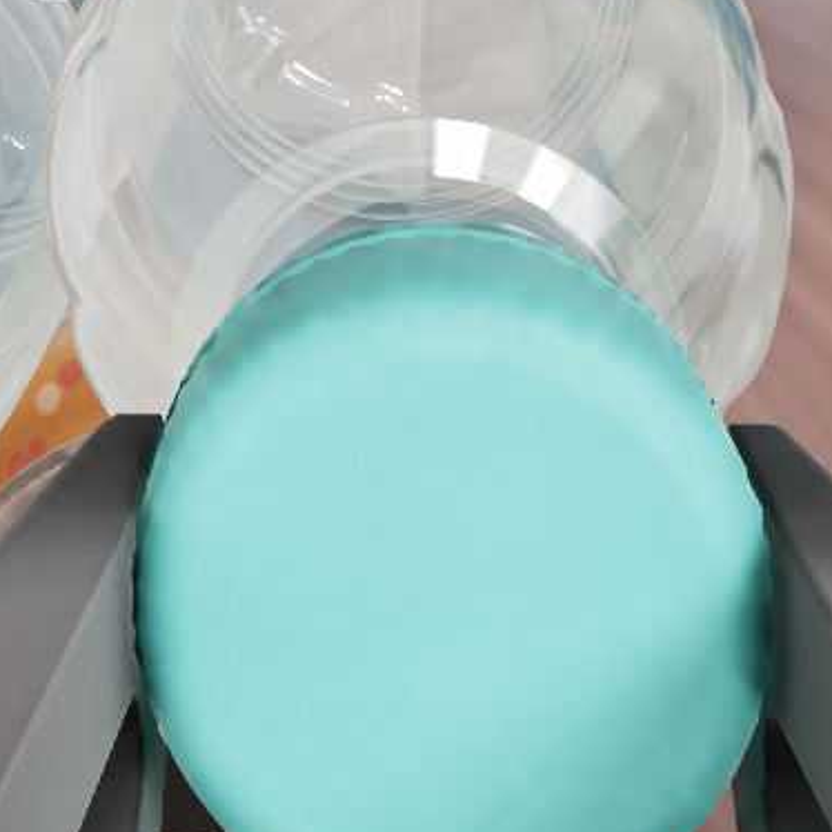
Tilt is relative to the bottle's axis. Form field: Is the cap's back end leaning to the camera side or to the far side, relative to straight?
The back end leans 5° to the camera side.
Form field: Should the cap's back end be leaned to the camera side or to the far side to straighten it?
The back end should be leaned 5° to the far side.
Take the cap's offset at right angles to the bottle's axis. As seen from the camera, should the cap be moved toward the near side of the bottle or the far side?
near
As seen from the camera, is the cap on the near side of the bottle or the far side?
far
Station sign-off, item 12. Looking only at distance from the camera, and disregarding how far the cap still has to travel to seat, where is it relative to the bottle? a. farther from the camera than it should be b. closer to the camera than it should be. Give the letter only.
a
